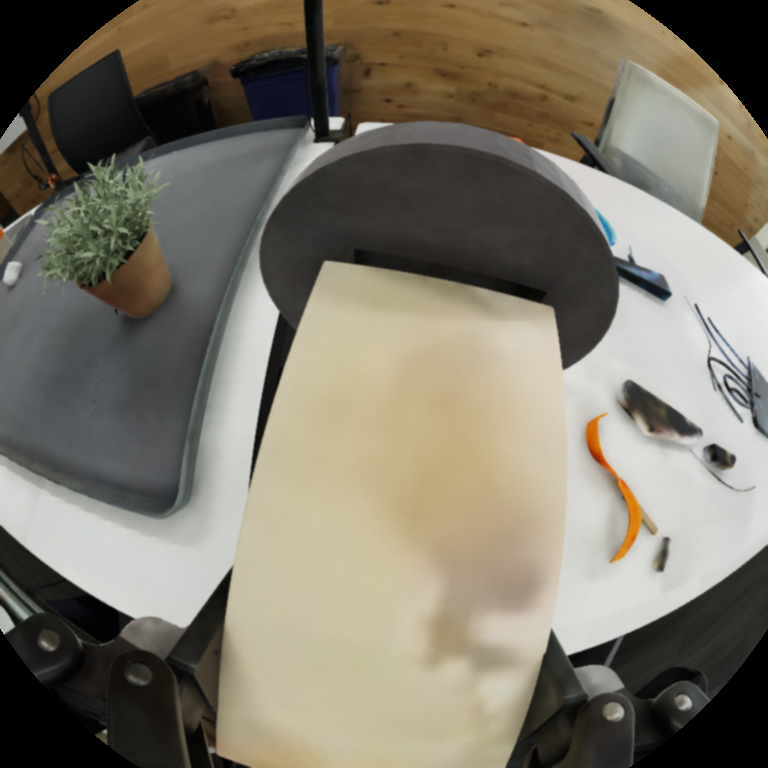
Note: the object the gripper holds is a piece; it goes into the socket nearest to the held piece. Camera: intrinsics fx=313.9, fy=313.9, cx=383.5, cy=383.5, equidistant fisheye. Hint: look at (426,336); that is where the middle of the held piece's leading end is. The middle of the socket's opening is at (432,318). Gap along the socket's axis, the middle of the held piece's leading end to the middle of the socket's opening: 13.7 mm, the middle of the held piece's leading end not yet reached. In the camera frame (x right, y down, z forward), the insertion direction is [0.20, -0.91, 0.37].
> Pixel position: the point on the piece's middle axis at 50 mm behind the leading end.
(406,480)
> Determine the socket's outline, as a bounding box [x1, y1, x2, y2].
[342, 247, 547, 367]
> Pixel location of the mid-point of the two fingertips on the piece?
(385,596)
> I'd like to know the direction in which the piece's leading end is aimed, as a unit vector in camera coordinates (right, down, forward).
[0.17, -0.90, 0.41]
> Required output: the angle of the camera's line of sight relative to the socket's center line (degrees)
55°
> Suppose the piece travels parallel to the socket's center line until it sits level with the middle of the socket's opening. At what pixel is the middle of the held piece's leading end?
(431,305)
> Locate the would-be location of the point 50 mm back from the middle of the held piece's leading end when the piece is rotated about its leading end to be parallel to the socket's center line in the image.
(400,480)
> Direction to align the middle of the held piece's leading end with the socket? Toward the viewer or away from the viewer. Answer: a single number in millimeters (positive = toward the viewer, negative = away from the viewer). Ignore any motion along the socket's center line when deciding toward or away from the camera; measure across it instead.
-7.8
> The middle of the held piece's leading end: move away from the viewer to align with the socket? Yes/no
Yes
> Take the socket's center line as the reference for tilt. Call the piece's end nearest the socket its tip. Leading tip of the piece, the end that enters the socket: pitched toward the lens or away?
Away
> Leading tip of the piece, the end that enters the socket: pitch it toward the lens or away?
Toward the lens
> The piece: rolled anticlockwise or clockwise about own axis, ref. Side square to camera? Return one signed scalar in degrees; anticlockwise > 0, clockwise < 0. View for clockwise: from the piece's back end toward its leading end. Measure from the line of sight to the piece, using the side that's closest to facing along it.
-6
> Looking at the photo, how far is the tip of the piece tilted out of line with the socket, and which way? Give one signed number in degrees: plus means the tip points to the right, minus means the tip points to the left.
-2°
